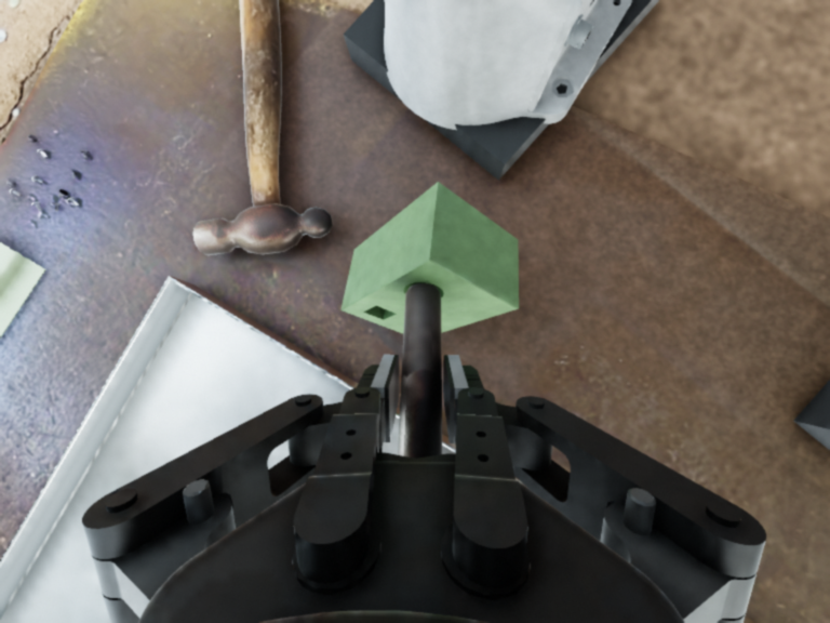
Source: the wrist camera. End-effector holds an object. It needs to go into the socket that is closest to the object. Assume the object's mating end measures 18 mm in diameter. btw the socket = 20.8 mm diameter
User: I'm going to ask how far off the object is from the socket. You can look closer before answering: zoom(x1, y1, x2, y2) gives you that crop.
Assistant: zoom(350, 270, 540, 460)
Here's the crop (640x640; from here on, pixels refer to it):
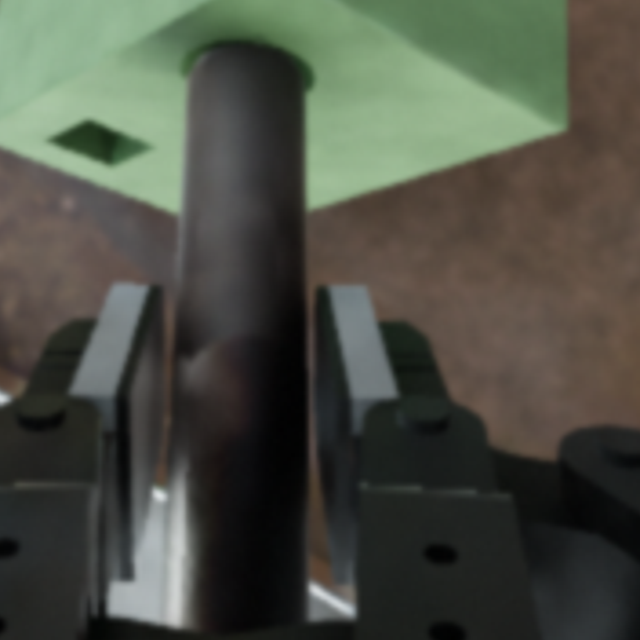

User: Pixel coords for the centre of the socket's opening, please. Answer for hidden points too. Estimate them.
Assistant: (247, 74)

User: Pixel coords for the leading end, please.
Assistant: (246, 67)

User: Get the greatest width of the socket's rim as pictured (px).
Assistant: 135

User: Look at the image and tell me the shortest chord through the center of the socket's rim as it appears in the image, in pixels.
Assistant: 63

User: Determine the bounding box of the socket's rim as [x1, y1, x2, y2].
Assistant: [180, 40, 314, 105]

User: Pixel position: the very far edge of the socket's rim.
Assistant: (243, 104)

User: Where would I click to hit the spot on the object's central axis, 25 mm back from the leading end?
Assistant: (242, 225)

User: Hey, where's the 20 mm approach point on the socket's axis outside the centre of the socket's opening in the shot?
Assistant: (233, 195)

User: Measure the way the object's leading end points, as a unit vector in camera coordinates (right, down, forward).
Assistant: [0.03, -0.92, 0.40]

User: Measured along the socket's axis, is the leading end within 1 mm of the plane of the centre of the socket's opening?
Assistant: Yes

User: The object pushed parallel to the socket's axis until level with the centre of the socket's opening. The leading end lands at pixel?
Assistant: (247, 61)

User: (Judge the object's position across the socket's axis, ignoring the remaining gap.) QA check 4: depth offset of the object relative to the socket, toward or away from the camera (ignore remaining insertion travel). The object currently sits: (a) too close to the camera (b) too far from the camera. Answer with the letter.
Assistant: a

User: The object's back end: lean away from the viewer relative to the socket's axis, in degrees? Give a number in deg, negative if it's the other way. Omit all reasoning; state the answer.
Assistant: +1

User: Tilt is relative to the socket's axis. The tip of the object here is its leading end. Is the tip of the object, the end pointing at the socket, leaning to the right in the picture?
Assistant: No

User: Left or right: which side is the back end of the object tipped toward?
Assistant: Right

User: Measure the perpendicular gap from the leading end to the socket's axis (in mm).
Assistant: 4.2
